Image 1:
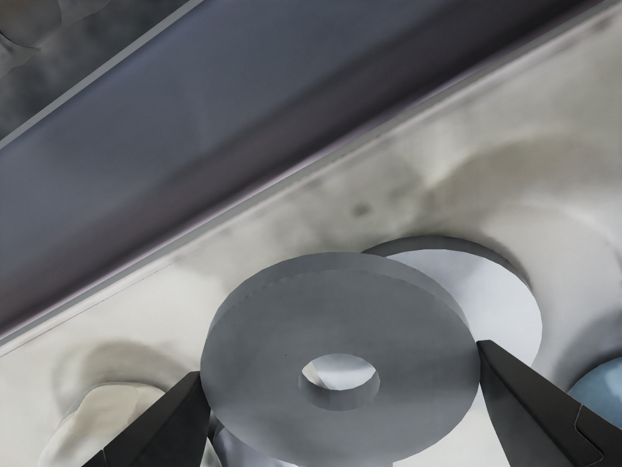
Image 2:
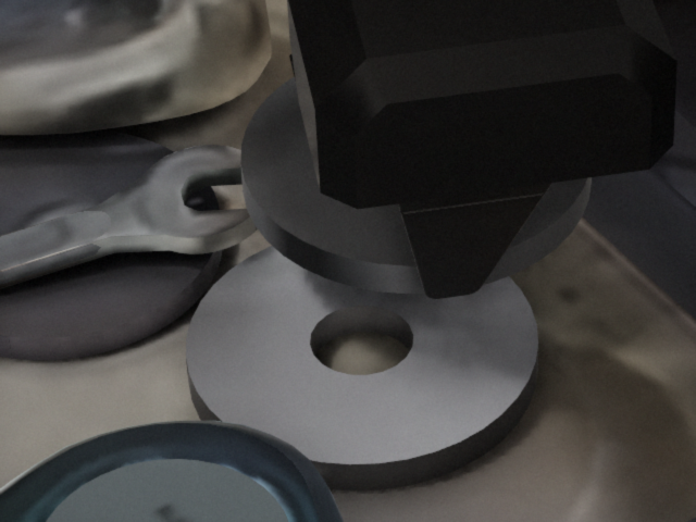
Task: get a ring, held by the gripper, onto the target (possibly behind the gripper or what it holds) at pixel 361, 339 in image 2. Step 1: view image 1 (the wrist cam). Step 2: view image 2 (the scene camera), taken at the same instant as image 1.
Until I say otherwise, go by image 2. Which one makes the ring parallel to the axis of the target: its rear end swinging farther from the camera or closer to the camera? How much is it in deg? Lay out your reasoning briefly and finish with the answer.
If it were straight, the ring would be seen about 51° from end-on
It's seen about 50° from end-on
Its rear end leans 51 - 50 = 1° closer to the camera, so its leading end points farther from the camera
Answer: Farther, 1°
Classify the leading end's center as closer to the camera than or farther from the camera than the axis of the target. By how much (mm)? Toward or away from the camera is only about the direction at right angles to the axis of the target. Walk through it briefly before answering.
Image 2: leading end at (416, 177), target at (361, 339)
Image 1: leading end at (338, 362), target at (423, 344)
Let g be the gap along the axis, d the offset away from image 2's camera, and s the offset to the right in image 2
s ≈ 12.9 mm
In image 2 it looks 34.0 mm out along the axis: 0.74 g + 0.67 d - 0.01 s = 34.0
In image 1 it looks -23.8 mm across the axis (right is positive): -0.97 d + 0.23 s = -23.8
Solving: g = 21.1 mm, d = 27.6 mm
Answer: Farther, 27.6 mm
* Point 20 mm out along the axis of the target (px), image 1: (433, 393)
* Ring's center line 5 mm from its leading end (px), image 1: (338, 376)
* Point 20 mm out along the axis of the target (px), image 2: (358, 267)
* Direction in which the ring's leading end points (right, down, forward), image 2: [0.03, 0.75, 0.66]
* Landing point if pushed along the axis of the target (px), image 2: (418, 252)
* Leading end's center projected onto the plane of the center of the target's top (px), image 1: (338, 313)
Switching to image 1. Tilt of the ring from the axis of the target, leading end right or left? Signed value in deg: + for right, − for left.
-1
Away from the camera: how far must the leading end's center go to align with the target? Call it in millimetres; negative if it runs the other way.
+16.5
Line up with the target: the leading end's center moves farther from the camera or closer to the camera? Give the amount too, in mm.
Farther, 16.5 mm
